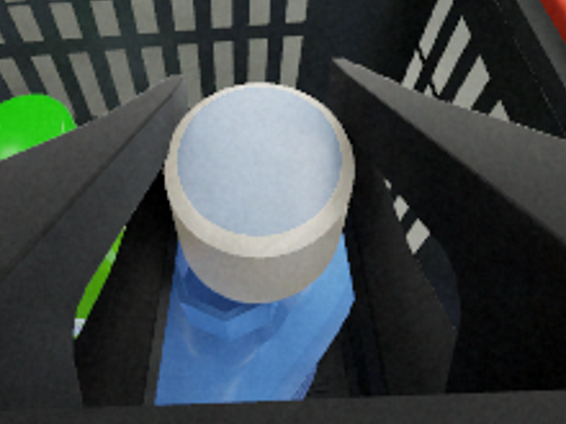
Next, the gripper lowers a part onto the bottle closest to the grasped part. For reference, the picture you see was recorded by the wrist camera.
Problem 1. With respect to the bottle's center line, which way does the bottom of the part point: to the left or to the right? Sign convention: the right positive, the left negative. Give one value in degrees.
-0.6

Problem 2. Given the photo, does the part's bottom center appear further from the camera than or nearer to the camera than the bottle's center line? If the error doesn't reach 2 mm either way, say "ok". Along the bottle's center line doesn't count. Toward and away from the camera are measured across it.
ok

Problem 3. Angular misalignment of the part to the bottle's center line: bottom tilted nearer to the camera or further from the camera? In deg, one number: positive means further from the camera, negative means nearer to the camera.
-4.0

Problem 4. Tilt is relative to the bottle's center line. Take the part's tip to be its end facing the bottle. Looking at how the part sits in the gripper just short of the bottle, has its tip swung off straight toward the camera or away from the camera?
Its tip has swung 4.0° toward the camera.
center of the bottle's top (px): [227, 251]
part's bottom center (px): [260, 215]
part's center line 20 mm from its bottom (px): [259, 158]
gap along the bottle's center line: 13.9 mm
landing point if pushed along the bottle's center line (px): [260, 241]
